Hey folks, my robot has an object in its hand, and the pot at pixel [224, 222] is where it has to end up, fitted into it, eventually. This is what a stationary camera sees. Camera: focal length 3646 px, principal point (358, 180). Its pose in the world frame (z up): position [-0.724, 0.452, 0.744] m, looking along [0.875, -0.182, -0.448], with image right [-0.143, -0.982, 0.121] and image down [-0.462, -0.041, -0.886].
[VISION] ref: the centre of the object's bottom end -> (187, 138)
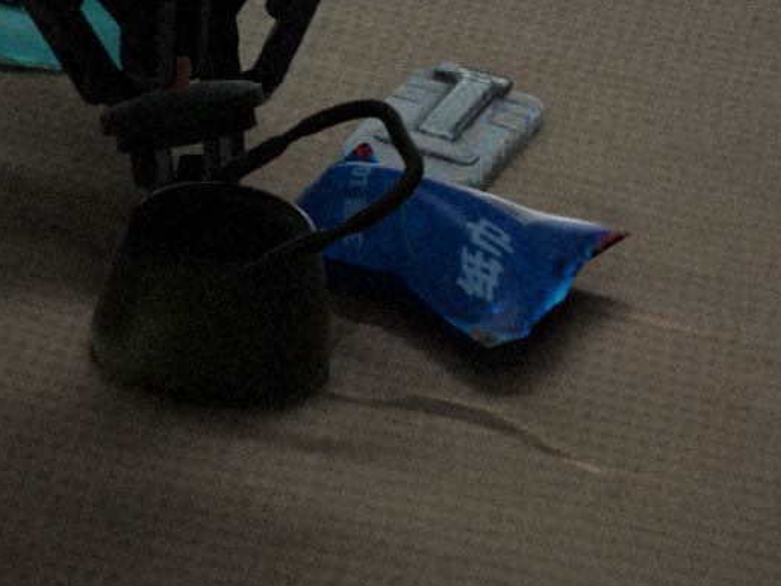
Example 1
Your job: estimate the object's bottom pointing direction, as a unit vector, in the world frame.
[-0.37, -0.25, -0.90]
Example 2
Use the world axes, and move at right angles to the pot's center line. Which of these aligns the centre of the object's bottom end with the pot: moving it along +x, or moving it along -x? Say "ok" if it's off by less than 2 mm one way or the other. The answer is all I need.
+x
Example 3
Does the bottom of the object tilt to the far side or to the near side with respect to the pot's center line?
near side
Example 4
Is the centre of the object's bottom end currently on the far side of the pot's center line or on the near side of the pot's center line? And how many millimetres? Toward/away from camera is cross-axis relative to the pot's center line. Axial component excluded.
near side, 14.7 mm
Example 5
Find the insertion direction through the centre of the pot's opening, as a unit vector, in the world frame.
[0.00, 0.00, -1.00]
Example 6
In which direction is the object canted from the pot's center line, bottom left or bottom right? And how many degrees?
right, 18°
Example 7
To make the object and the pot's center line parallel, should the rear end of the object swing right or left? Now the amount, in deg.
right, 18°
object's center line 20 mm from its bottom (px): (177, 88)
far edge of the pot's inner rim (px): (228, 183)
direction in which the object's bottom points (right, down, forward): [0.19, 0.97, 0.12]
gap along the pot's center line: 43.2 mm
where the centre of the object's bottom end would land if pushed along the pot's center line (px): (176, 234)
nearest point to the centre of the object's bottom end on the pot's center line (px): (235, 127)
